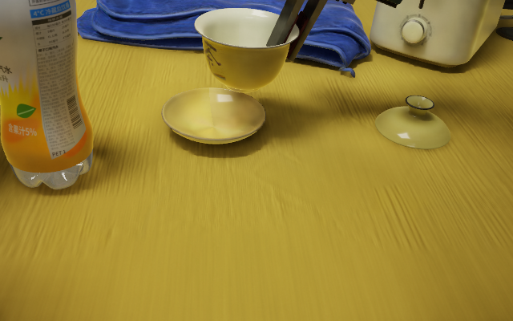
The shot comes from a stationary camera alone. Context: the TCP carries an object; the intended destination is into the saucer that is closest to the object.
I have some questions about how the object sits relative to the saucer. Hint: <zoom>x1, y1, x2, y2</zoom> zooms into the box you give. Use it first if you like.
<zoom>150, 0, 400, 250</zoom>
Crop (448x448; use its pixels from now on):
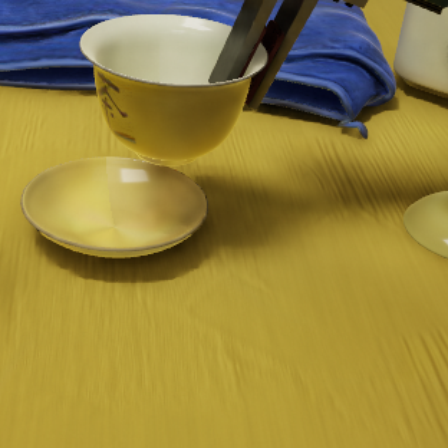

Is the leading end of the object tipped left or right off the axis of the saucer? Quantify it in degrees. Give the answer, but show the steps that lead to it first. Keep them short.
Leading end at [166, 150]
50 mm back along its center line: [173, 57]
If it were straight, that would be at [172, 57]
The difference has a component of 1.0 px right
At about 2.07 px/mm, that's 1.0 / 2.07 = 0.5 mm
Its upper end leans asin(0.5 / 50) = 1° that way, so its leading end points left
Answer: 1° left

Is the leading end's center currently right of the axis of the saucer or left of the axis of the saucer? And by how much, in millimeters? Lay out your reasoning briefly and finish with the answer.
Leading end at [166, 150], saucer at [115, 199]
Gap along the axis ≈ 23.6 mm
Pushed straight in, it lands at [164, 191]
Its miss has a component of 48.5 px right
Scale that way ≈ 1.92 px/mm
Offset = 48.5 / 1.92 = 25.3 mm
Answer: 25.3 mm right

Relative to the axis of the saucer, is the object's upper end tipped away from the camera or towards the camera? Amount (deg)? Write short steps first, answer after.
If it were straight, the object would be seen about 63° from end-on
It's seen about 63° from end-on
Its upper end leans 63 - 63 = 0°
Answer: 0°

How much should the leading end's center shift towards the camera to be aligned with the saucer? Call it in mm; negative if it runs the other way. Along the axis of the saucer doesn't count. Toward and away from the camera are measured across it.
11.1
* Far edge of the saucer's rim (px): [119, 158]
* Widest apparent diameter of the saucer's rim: 179 px
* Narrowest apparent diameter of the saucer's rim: 89 px
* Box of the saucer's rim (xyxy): [25, 157, 203, 247]
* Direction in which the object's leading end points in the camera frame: [-0.08, 0.81, 0.58]
